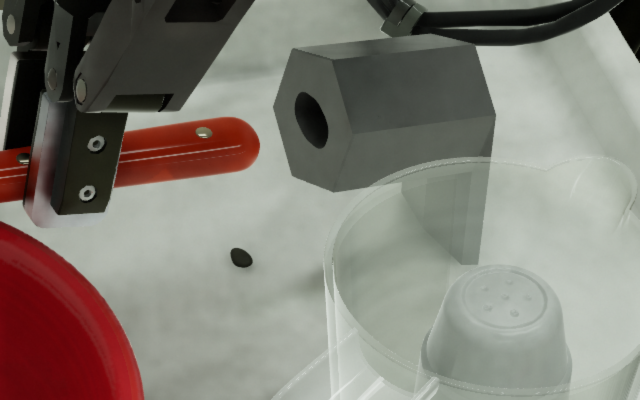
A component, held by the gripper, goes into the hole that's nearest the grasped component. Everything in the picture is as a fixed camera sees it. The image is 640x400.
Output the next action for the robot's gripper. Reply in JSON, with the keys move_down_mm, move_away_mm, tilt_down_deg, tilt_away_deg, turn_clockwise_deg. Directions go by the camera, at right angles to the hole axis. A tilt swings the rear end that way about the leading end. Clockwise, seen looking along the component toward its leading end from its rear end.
{"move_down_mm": -3.6, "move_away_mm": 0.8, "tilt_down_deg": -1, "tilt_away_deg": -7, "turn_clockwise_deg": 0}
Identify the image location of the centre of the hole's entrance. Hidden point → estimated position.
(311, 120)
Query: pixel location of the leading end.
(257, 140)
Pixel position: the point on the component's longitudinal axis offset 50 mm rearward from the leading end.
(82, 166)
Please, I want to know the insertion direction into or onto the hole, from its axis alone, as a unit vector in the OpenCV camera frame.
[0.85, -0.13, 0.51]
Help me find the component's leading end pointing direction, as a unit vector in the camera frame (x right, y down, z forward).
[0.90, -0.15, 0.40]
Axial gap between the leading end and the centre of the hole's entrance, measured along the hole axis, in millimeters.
18.4 mm
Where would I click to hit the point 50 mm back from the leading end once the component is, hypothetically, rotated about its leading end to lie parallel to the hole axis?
(89, 162)
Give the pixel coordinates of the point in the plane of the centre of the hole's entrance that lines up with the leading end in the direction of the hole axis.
(314, 132)
